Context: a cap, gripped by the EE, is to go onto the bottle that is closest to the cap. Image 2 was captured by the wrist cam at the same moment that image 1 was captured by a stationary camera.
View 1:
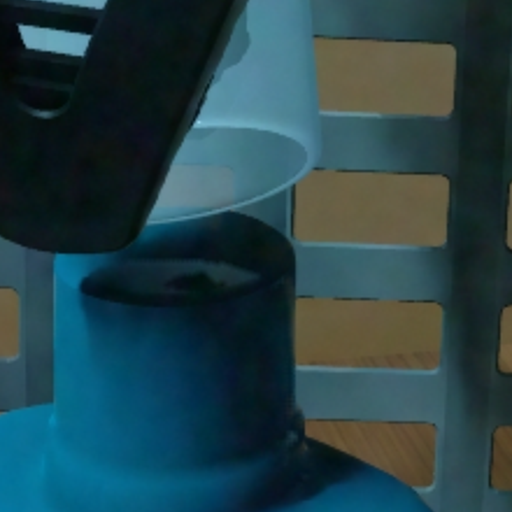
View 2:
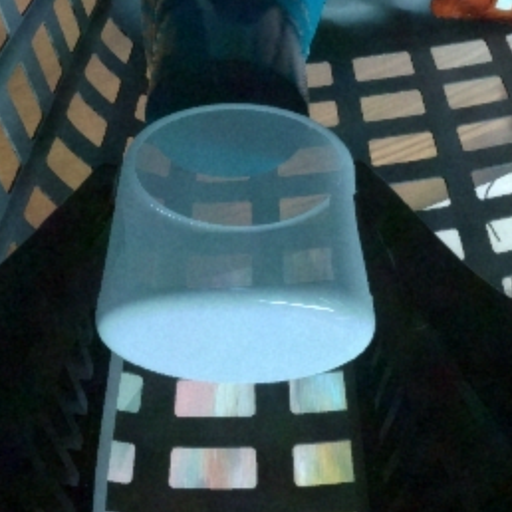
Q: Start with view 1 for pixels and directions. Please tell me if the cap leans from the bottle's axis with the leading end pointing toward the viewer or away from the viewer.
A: Toward
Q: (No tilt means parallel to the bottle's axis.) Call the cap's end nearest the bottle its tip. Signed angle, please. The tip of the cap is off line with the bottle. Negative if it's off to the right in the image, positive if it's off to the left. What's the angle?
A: -6°
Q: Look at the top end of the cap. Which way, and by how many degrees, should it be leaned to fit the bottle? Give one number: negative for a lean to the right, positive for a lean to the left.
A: -6°
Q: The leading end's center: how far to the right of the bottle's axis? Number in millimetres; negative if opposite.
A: -0.9
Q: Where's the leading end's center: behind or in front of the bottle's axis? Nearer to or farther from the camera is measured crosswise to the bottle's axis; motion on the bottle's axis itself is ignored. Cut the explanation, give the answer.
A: In front
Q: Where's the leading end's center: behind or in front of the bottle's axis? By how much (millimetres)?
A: In front, 1.7 mm
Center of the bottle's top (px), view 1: [176, 246]
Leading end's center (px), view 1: [167, 170]
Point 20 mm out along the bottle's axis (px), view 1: [175, 71]
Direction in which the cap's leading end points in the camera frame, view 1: [0.06, 0.97, 0.25]
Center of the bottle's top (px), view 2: [226, 128]
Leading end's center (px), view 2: [238, 175]
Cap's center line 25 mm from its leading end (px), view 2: [234, 336]
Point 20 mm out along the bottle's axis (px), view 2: [222, 230]
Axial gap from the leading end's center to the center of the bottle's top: 9.5 mm
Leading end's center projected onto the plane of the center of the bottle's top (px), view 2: [239, 130]
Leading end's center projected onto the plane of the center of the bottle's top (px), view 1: [168, 252]
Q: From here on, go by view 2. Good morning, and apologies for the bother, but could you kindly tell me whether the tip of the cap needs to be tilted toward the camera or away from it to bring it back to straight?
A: Away
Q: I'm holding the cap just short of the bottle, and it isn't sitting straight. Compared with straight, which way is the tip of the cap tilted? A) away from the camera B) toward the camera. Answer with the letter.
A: B
